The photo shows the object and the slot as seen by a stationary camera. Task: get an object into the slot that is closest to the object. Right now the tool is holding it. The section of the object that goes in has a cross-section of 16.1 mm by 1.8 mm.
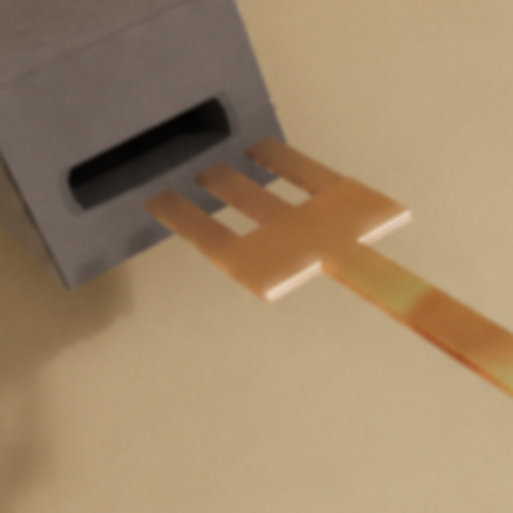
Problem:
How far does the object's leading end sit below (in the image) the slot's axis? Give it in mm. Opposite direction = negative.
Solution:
-1
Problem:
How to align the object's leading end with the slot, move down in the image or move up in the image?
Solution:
down
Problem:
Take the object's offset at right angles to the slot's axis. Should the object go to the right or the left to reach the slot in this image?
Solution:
The left
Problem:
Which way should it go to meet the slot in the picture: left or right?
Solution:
Left
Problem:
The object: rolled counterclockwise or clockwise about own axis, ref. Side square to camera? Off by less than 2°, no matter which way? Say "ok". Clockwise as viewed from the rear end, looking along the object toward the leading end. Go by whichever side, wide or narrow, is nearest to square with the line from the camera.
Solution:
clockwise
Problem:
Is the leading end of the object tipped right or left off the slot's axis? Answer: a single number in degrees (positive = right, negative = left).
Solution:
-1
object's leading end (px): (207, 172)
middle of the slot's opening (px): (151, 154)
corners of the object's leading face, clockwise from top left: (140, 201), (268, 133), (272, 144), (145, 211)
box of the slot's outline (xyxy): [68, 97, 229, 210]
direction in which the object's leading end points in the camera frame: [-0.58, -0.36, 0.73]
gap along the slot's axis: 13 mm
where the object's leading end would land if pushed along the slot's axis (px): (158, 141)
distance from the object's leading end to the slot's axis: 2 mm
